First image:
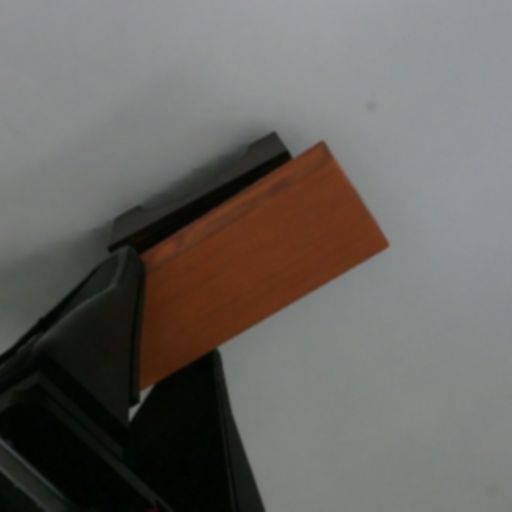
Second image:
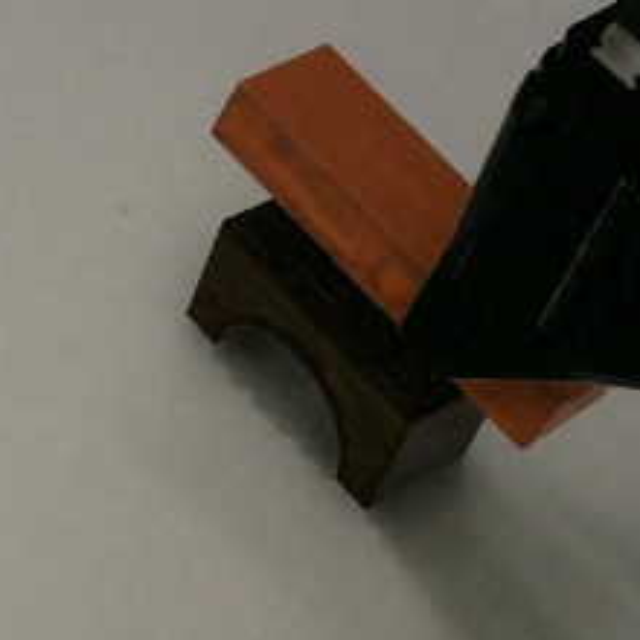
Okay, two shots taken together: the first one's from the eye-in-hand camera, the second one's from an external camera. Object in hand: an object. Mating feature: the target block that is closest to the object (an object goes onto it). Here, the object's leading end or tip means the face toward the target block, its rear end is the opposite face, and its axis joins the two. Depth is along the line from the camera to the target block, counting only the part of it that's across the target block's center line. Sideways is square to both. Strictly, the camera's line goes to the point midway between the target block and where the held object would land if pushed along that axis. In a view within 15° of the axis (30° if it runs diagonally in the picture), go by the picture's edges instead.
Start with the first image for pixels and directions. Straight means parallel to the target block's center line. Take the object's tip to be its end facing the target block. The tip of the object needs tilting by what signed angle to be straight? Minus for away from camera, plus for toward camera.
-8.9°
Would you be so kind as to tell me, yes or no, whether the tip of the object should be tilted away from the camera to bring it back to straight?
Yes
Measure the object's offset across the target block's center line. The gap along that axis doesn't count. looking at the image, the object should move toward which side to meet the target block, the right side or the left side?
the right side
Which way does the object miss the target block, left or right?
left
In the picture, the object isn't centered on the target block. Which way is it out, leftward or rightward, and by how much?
Leftward, 4 mm
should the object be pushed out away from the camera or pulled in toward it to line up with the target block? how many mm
pulled in toward the camera, 2 mm
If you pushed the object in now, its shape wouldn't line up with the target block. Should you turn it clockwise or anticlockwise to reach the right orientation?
Turn it clockwise.
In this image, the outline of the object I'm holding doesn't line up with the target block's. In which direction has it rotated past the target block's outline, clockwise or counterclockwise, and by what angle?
Counterclockwise, 6.1°.
